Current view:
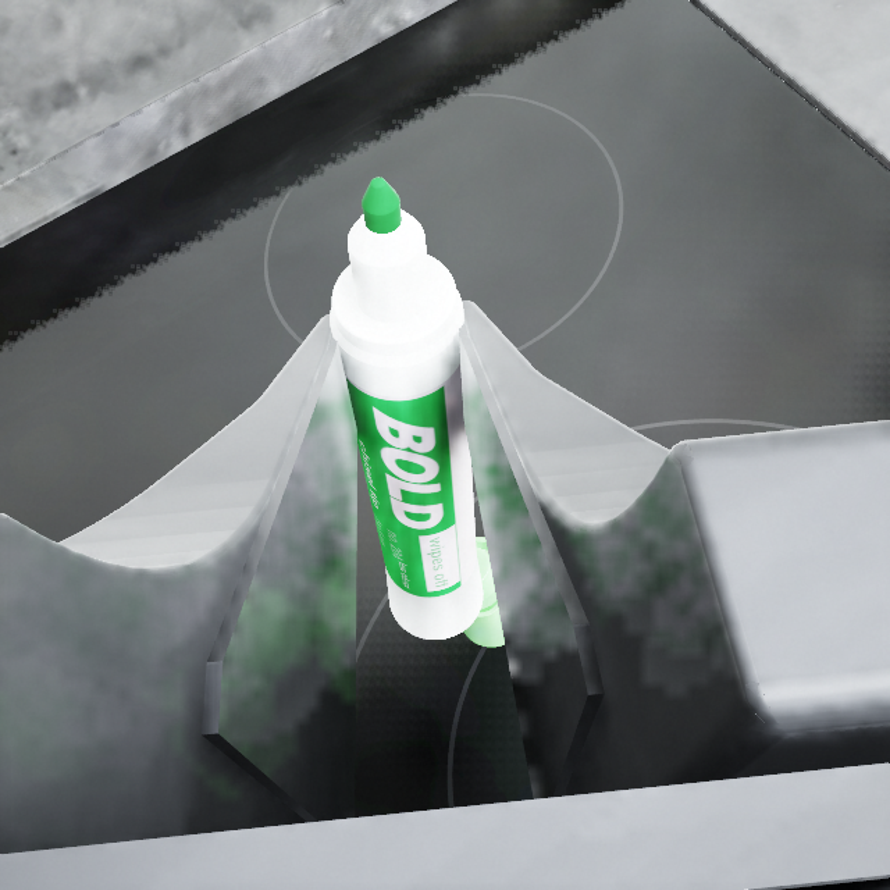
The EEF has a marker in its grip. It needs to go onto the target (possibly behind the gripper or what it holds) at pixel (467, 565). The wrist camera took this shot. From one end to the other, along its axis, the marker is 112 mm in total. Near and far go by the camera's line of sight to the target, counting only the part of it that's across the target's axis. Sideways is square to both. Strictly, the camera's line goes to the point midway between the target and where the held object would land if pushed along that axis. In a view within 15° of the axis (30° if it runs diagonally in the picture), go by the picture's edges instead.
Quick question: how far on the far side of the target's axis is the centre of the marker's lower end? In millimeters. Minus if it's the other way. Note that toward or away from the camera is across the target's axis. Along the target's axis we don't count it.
-4
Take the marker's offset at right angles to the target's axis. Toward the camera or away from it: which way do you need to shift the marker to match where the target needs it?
Away
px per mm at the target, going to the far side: 4.3
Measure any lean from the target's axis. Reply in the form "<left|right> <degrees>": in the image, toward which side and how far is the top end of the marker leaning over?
right 10
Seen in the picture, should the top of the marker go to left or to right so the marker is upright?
left
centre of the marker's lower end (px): [436, 596]
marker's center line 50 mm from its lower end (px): [418, 469]
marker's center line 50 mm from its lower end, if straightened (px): [363, 480]
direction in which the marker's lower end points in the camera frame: [0.05, 0.53, 0.85]
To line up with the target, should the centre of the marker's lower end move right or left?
right
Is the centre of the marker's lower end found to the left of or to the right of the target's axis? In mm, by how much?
left, 9 mm
